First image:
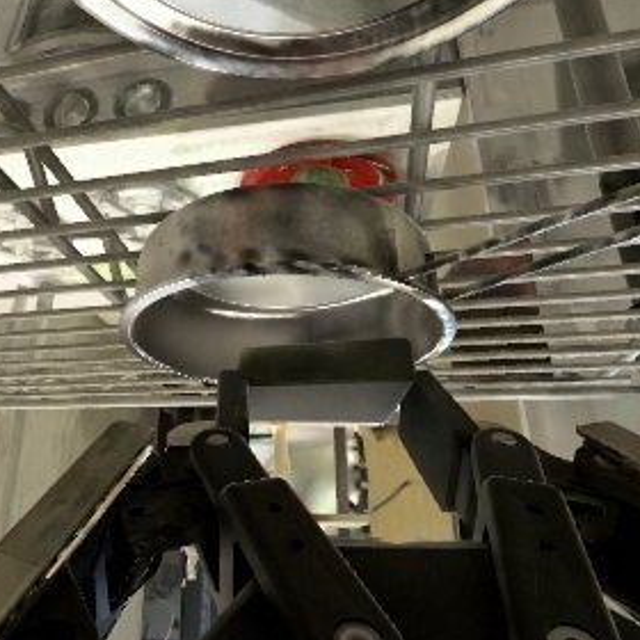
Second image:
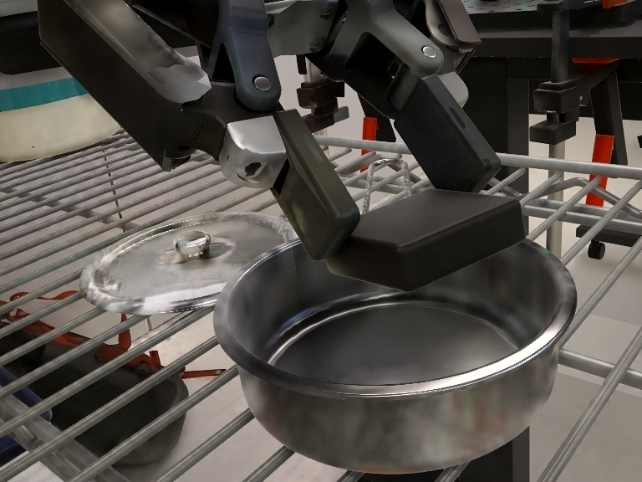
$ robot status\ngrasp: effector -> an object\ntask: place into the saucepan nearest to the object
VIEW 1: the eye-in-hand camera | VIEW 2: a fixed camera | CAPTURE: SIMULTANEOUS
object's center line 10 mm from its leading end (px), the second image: (423, 225)
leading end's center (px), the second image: (427, 259)
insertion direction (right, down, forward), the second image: [0.12, 0.91, 0.40]
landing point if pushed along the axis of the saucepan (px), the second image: (428, 271)
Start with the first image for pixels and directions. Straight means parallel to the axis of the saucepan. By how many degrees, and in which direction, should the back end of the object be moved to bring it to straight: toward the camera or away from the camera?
5.7°, away from the camera
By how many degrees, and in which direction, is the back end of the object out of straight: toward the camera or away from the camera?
5.7°, toward the camera
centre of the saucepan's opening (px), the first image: (281, 344)
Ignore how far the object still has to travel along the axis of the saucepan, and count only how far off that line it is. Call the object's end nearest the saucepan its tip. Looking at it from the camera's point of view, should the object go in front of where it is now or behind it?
front
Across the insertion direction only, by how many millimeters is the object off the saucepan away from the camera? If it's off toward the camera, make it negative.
+4.7 mm
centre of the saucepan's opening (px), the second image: (387, 284)
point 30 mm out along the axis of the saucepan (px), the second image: (378, 183)
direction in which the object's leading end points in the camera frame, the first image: [0.01, -0.87, 0.48]
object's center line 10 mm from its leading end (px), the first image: (325, 392)
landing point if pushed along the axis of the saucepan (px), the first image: (321, 349)
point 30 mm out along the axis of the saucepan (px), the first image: (281, 443)
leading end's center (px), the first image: (322, 362)
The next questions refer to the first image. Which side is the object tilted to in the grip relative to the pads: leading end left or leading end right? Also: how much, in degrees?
0.0°
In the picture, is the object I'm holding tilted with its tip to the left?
Yes
